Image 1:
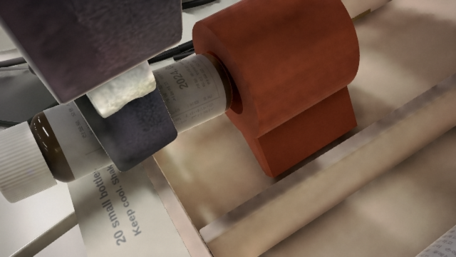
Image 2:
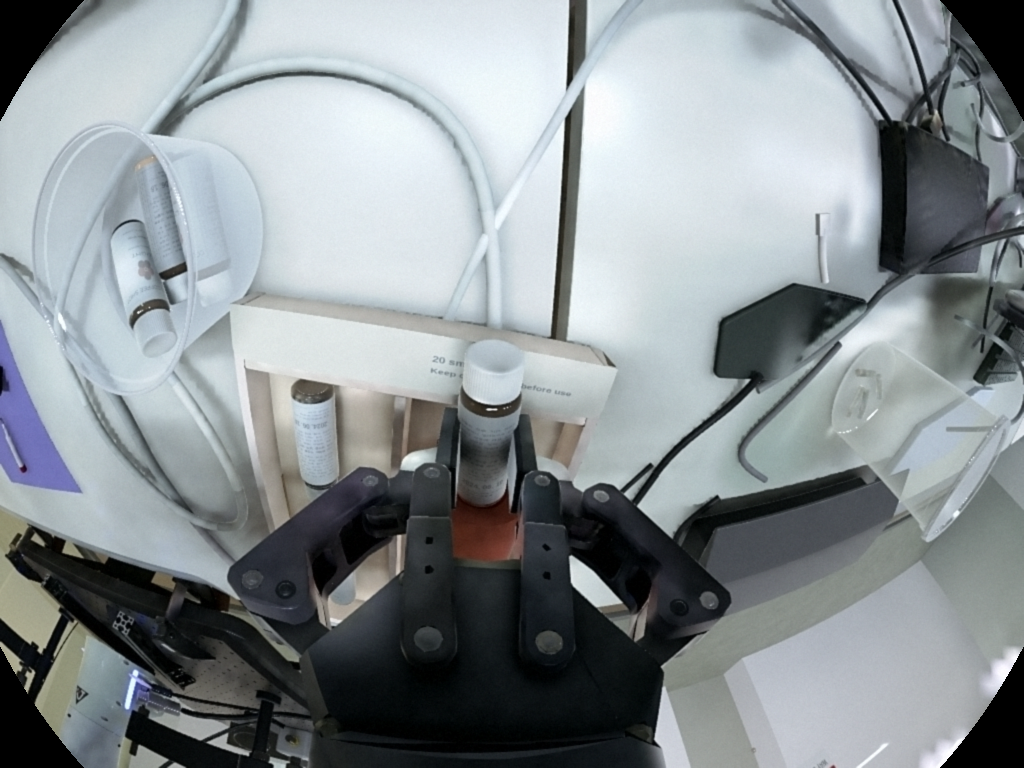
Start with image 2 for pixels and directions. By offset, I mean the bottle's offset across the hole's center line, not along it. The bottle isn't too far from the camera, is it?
No, it isn't.
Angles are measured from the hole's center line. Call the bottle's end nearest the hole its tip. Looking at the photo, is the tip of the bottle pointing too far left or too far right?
It's pointing too far right.
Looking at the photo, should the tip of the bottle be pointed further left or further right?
It should be pointed further left.
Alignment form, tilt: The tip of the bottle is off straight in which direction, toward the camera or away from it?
The tip is off straight by 11° away from the camera.
